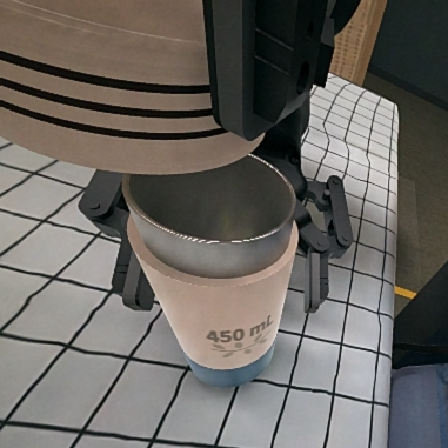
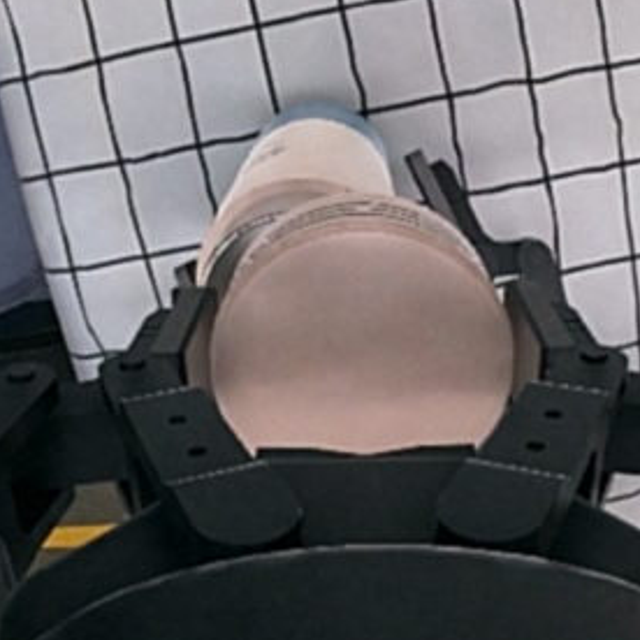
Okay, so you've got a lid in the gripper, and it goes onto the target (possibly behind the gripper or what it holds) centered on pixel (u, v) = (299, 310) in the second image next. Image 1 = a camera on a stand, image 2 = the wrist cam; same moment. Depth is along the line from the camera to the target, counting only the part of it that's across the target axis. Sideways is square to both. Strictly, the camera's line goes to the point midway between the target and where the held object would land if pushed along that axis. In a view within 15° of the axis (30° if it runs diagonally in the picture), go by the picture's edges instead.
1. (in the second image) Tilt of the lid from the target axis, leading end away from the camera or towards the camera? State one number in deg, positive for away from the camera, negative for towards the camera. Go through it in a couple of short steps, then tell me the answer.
If it were straight, the lid would be seen about 24° from end-on
It's seen about 21° from end-on
Its tail end leans 24 - 21 = 3° towards the camera, so its leading end points away from the camera
Answer: 3
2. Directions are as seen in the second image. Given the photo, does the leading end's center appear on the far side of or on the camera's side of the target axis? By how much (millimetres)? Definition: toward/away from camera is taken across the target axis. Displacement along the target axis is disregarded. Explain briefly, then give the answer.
The second image: leading end at [360, 324], target at [299, 310]
The first image: leading end at [141, 95], target at [220, 187]
Let g be the gap along the axis, d the offset away from the second image's camera, and s the offset to the right in the second image
s ≈ 15.2 mm
In the second image it looks 1.4 mm out along the axis: 0.39 g + 0.92 d - 0.08 s = 1.4
In the first image it looks 22.1 mm out along the axis: 0.78 g + 0.49 d + 0.4 s = 22.1
Solving: g = 25.6 mm, d = -8.0 mm
Answer: Camera's side, 8.0 mm
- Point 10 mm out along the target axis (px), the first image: [218, 163]
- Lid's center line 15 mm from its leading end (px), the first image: [120, 27]
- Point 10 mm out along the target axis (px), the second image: [297, 325]
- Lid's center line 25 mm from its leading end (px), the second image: [362, 367]
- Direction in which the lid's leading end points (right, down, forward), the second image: [0.00, -0.17, 0.99]
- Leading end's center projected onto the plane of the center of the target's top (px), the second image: [358, 284]
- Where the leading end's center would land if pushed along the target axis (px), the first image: [163, 176]
